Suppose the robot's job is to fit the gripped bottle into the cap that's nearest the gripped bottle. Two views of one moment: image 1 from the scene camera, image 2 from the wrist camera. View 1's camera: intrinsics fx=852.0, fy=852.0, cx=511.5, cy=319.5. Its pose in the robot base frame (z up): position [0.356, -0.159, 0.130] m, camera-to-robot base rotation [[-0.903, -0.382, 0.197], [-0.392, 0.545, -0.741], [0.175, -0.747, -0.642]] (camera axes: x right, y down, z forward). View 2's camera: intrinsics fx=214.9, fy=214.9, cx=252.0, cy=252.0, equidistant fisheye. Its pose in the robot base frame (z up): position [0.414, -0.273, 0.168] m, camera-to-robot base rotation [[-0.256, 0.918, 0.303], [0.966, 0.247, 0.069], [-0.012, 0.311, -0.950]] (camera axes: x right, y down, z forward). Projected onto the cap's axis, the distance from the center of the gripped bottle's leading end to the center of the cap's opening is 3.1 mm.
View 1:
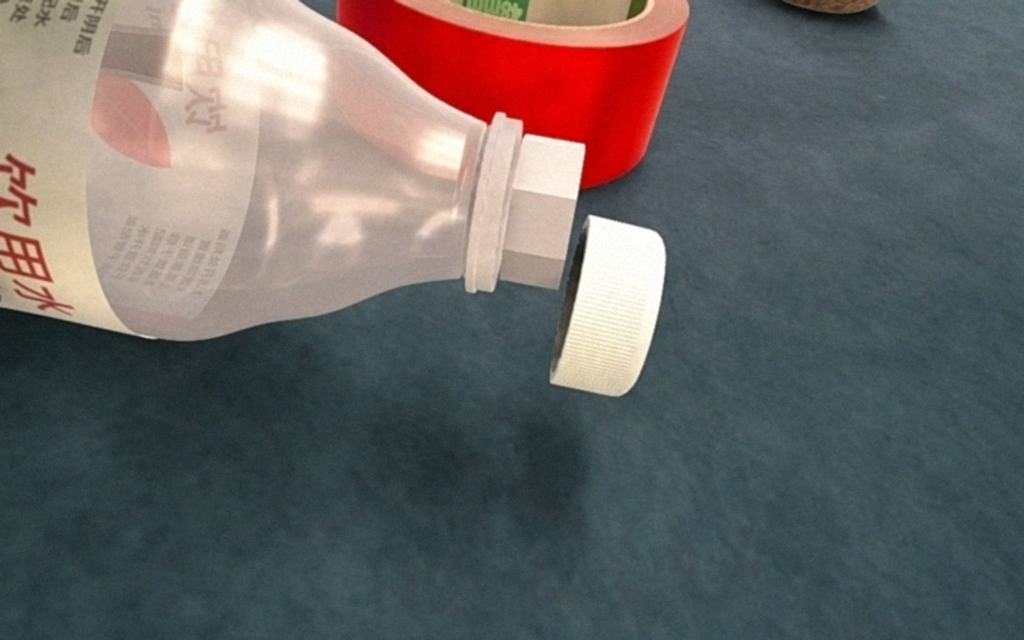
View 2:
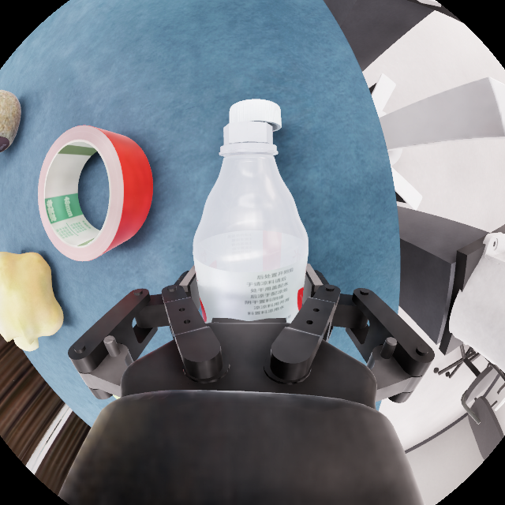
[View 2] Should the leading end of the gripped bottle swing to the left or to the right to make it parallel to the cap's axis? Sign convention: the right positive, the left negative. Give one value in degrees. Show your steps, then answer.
Leading end at [247, 126]
50 mm back along its center line: [249, 213]
If it were straight, that would be at [249, 214]
The difference has a component of 0.1 px to the right
At about 1.77 px/mm, that's 0.1 / 1.77 = 0.1 mm
Its tail end leans asin(0.1 / 50) = 0° that way
Answer: 0
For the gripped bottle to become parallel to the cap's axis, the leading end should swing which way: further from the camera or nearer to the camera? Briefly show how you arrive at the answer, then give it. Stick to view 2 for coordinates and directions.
If it were straight, the gripped bottle would be seen about 75° from end-on
It's seen about 78° from end-on
Its tail end leans 78 - 75 = 3° further from the camera, so its leading end points nearer to the camera
Answer: Further
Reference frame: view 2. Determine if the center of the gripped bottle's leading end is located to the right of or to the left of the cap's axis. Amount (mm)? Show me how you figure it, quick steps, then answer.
Leading end at [247, 126], cap at [255, 127]
Gap along the axis ≈ 3.1 mm
Pushed straight in, it lands at [247, 121]
Its miss has a component of 7.4 px to the left
Scale that way ≈ 1.73 px/mm
Offset = 7.4 / 1.73 = 4.3 mm
Answer: 4.3 mm left
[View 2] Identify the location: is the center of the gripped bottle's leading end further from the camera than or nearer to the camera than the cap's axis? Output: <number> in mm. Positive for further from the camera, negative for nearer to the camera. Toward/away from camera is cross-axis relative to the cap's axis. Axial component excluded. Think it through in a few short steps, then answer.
View 2: leading end at [247, 126], cap at [255, 127]
View 1: leading end at [572, 216], cap at [569, 299]
Let g be the gap along the axis, d the offset away from view 2's camera, and s the offset to the right in view 2
s ≈ -4.3 mm
In view 2 it looks -0.9 mm out along the axis: 0.97 g + 0.26 d = -0.9
In view 1 it looks -14.4 mm across the axis (down is positive): 0.78 d + 0.62 s = -14.4
Solving: g = 3.1 mm, d = -15.0 mm
Answer: -15.0
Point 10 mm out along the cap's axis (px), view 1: [516, 287]
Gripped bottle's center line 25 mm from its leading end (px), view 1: [433, 192]
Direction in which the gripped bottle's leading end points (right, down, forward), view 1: [0.98, 0.17, -0.03]
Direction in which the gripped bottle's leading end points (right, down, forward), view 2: [-0.02, -0.93, -0.37]
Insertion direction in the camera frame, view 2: [-0.02, -0.95, -0.31]
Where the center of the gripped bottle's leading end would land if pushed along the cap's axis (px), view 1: [589, 220]
